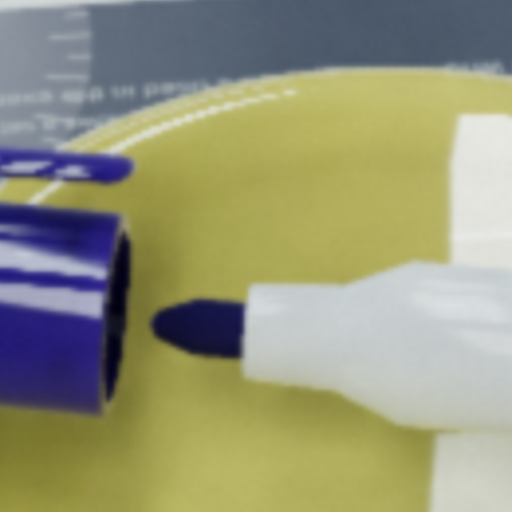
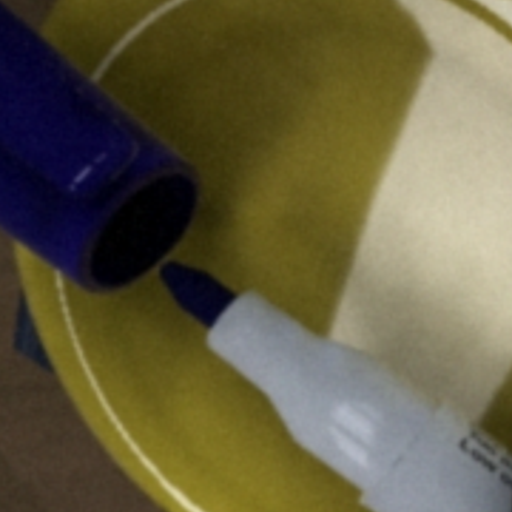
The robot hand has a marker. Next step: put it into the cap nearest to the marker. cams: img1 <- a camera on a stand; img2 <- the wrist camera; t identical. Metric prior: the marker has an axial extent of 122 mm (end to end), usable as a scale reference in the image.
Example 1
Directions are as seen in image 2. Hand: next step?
It's lined up and straight, so guide it straight in.
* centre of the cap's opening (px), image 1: (116, 316)
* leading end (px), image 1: (149, 323)
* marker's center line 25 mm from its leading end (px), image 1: (478, 349)
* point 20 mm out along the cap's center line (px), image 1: (378, 342)
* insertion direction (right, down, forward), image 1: [-0.99, -0.10, 0.07]
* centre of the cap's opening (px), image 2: (146, 232)
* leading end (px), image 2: (161, 265)
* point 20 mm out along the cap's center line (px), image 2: (323, 372)
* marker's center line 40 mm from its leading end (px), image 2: (479, 508)
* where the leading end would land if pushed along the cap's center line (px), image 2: (134, 244)
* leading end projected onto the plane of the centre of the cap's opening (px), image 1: (113, 319)
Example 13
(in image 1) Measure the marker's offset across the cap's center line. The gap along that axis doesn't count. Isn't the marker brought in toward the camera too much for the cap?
Yes
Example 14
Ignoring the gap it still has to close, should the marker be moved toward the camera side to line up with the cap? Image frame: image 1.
No
